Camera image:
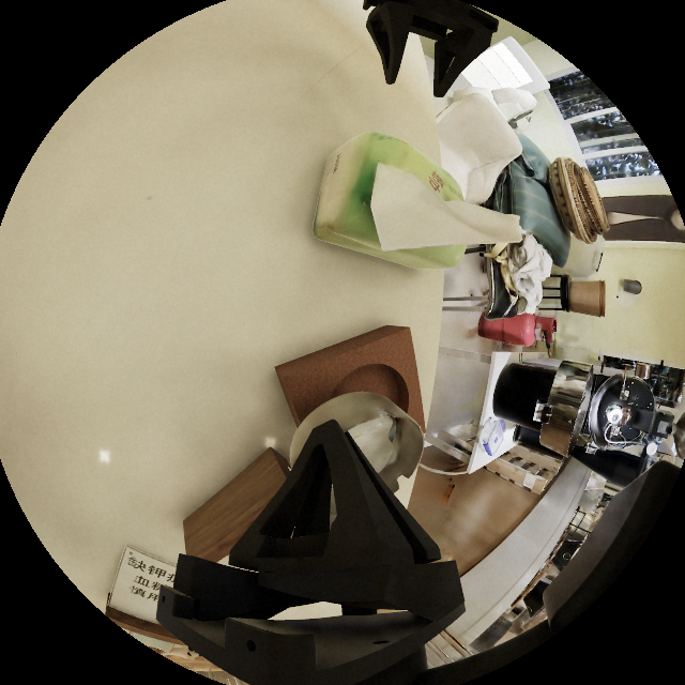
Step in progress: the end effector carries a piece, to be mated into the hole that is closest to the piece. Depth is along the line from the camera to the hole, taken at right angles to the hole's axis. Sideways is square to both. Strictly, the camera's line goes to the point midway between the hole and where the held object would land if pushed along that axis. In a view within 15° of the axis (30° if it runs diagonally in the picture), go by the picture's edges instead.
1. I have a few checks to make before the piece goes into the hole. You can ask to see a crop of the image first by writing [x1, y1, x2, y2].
[190, 290, 480, 580]
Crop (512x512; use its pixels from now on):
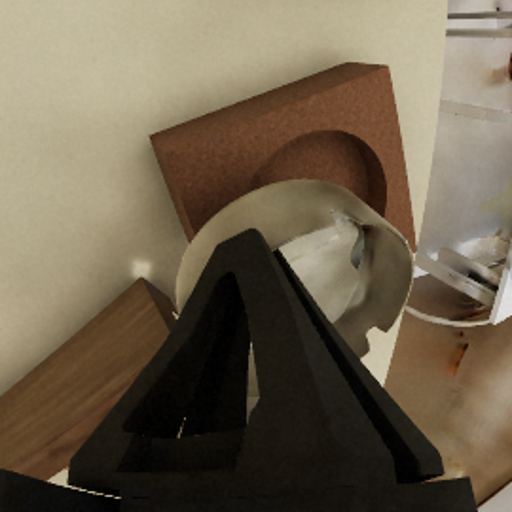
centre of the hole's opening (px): (318, 216)
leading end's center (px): (279, 270)
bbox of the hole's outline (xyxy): [235, 130, 386, 293]
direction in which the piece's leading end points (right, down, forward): [-0.39, -0.27, 0.88]
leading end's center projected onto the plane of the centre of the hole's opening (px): (250, 241)
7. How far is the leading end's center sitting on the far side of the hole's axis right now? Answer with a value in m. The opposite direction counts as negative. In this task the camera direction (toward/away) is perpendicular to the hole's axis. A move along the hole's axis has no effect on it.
-0.021
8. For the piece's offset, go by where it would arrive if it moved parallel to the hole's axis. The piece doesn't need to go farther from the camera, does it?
Yes, it does.
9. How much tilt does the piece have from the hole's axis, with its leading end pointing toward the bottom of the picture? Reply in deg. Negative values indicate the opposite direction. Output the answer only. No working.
-9
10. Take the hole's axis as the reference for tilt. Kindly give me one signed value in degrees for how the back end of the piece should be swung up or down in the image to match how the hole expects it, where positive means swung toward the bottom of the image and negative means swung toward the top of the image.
-9°
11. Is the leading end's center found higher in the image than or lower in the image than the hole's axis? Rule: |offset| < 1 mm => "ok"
lower
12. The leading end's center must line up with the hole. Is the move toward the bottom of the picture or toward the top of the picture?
up
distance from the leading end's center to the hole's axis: 0.035 m
